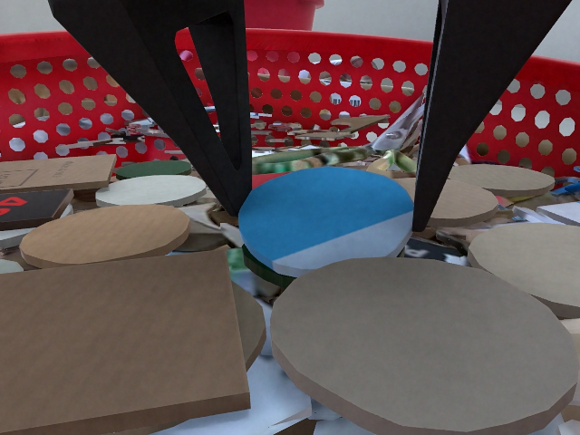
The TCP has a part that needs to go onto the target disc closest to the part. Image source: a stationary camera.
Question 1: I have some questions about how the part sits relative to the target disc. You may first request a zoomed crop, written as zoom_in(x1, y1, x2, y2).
zoom_in(160, 70, 490, 400)
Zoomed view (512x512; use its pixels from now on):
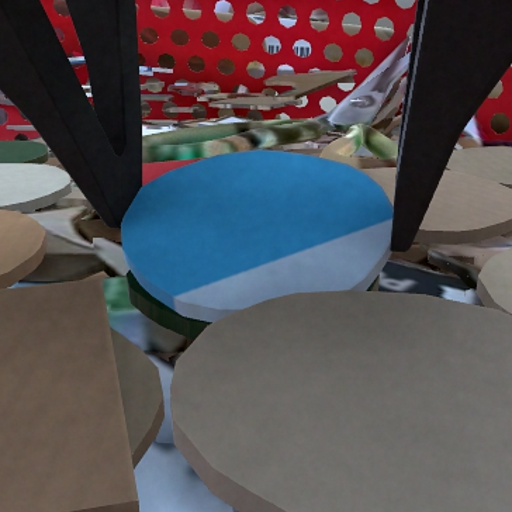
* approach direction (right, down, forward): [0.02, 0.94, 0.35]
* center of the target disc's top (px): [252, 267]

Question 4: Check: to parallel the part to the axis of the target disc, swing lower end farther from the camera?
no
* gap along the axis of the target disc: 8.1 mm
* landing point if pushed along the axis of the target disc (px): [254, 266]
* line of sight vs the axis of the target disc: 66 deg
